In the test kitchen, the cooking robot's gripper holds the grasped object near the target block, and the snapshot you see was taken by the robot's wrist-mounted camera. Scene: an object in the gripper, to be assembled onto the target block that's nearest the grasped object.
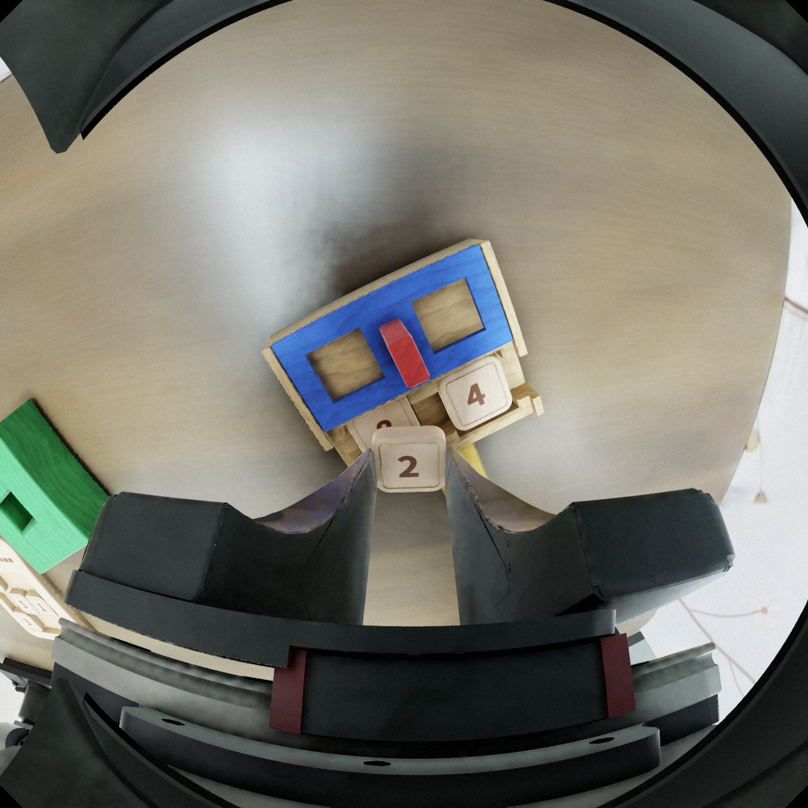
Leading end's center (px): [409, 454]
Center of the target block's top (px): [385, 430]
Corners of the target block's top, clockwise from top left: [341, 419], [401, 389], [427, 440], [371, 467]
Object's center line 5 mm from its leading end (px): [409, 462]
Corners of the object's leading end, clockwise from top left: [371, 426], [445, 424], [444, 479], [378, 481]
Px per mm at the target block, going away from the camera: 2.0
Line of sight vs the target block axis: 30°
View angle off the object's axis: 38°
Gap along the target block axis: 16.1 mm
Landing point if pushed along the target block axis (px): [403, 434]
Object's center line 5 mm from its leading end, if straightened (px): [412, 461]

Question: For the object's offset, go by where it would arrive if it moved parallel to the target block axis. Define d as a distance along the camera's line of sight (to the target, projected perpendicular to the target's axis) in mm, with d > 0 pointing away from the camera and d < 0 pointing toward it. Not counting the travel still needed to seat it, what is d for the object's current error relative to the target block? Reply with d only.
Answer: 4.5

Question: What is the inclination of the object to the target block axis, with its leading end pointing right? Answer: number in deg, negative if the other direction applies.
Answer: 12

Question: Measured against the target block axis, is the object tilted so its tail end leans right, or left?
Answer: Left

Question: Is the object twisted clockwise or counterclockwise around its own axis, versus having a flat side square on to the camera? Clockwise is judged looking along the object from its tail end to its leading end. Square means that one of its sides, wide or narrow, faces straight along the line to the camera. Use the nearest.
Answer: Counterclockwise

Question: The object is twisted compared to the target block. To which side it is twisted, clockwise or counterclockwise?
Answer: Clockwise

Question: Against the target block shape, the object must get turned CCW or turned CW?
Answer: CCW
